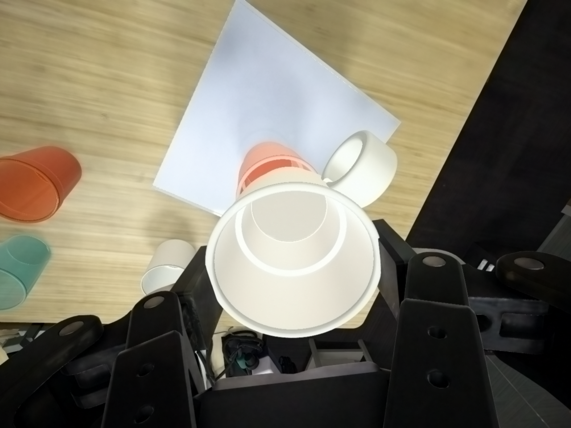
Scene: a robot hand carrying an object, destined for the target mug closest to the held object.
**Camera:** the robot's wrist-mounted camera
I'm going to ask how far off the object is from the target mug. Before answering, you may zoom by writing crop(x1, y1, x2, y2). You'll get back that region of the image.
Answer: crop(140, 90, 410, 360)
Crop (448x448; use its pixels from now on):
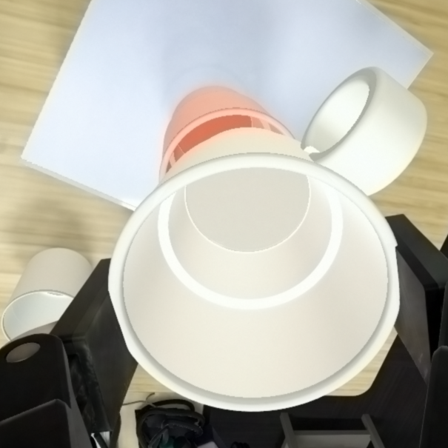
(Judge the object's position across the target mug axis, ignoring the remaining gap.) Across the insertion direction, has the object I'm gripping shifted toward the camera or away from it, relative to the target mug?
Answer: It has shifted toward the camera.
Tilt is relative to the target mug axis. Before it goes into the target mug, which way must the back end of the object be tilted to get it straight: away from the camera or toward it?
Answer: The back end must be tilted 11° away from the camera.
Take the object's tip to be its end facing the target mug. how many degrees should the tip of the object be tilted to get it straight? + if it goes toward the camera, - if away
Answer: +11°
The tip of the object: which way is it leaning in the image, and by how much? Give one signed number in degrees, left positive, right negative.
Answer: -6°
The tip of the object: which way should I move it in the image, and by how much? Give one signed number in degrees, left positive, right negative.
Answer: 6°
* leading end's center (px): x=247, y=194
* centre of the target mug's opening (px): x=233, y=180
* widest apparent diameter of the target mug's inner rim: 134 px
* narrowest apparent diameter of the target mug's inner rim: 119 px
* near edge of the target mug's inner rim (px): x=209, y=120
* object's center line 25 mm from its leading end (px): x=249, y=222
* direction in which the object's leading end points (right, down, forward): [-0.02, -0.36, 0.93]
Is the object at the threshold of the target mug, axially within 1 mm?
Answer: no
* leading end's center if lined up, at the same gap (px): x=250, y=225
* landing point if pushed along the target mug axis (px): x=230, y=152
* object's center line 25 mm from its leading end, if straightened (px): x=263, y=232
